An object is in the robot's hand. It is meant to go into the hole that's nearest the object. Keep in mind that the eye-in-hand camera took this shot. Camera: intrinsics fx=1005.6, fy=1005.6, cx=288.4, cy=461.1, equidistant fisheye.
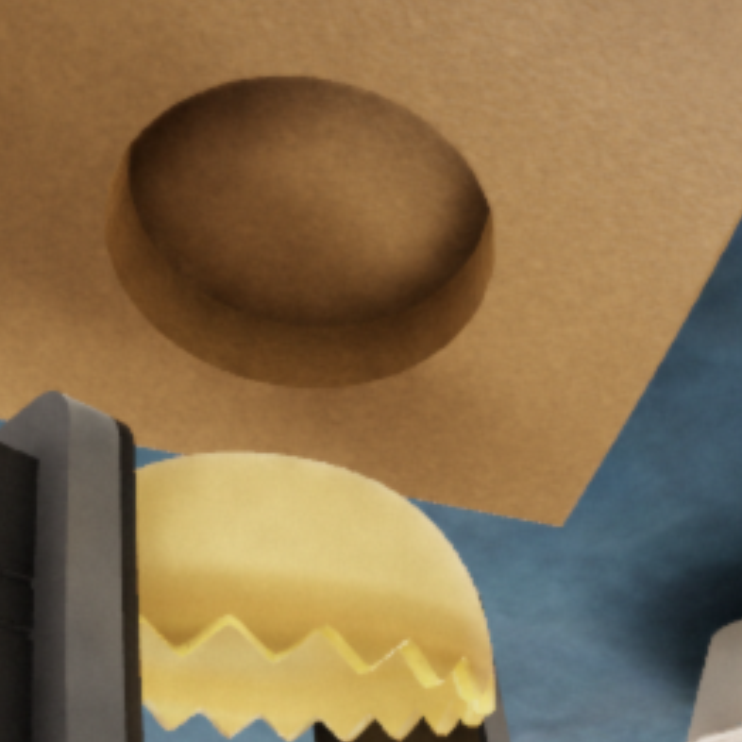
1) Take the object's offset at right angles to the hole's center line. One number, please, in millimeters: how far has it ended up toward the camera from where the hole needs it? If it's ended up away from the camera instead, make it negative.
-2.9 mm
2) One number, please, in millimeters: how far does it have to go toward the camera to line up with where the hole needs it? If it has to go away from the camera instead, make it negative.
+2.9 mm
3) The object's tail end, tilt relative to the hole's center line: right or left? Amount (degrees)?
5° right
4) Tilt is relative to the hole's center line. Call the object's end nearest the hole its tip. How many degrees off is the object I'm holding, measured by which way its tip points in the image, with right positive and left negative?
-5°
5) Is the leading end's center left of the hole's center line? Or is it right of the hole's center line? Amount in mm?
1.0 mm right
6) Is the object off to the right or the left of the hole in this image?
The right
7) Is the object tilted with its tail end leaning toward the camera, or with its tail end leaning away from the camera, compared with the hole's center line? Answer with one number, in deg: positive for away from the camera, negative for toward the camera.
+16
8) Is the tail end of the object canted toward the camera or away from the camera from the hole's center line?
away
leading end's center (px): (262, 498)
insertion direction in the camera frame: [0.11, -0.76, 0.64]
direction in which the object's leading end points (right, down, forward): [0.07, -0.91, 0.40]
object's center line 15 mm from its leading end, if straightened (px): (242, 624)
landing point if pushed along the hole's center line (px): (301, 268)
